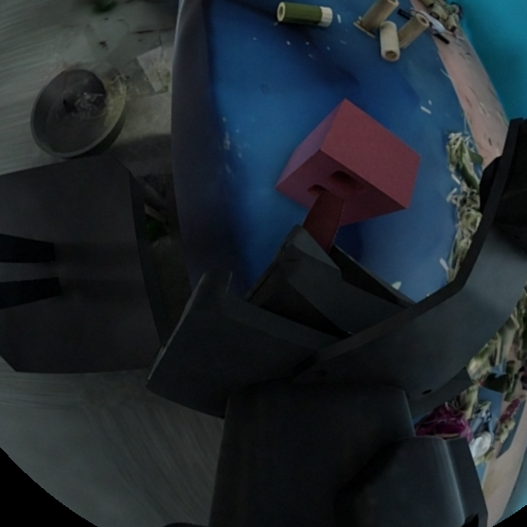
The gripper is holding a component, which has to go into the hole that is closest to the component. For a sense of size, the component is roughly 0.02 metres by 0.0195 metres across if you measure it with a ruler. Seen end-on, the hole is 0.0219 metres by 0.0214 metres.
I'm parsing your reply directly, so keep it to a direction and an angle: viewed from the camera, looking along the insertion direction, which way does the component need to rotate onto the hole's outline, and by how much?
clockwise 14°
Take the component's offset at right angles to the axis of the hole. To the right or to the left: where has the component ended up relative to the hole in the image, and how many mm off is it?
To the left, 4 mm
